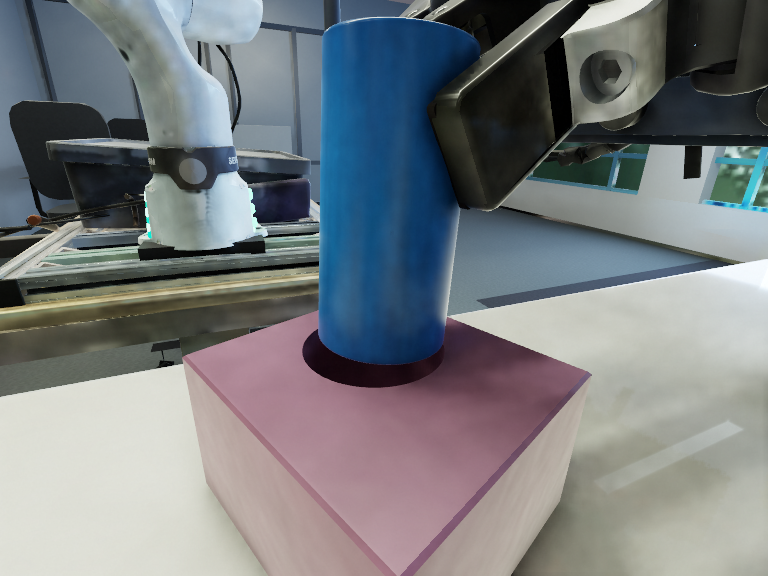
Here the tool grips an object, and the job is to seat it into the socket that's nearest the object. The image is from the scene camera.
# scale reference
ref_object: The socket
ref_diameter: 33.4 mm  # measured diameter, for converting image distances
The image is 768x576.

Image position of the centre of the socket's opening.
(373, 345)
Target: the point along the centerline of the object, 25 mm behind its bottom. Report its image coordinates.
(388, 230)
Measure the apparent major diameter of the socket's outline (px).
142
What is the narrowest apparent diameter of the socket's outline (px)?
72
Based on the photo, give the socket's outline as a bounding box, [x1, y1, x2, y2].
[302, 315, 444, 387]
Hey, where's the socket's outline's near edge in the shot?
(372, 387)
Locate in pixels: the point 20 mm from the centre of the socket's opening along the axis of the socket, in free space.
(374, 265)
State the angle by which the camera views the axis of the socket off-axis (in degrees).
60
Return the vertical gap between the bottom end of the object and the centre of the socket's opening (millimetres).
2
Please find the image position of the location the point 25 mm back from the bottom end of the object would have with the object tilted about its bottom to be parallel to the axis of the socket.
(383, 231)
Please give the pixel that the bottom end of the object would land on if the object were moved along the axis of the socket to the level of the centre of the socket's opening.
(380, 342)
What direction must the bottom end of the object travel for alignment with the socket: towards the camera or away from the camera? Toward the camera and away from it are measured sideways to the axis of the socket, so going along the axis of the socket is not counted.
Towards
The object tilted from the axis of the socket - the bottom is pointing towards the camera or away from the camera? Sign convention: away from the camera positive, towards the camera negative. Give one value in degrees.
-3
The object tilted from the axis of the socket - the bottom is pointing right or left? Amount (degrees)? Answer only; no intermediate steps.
3 degrees left
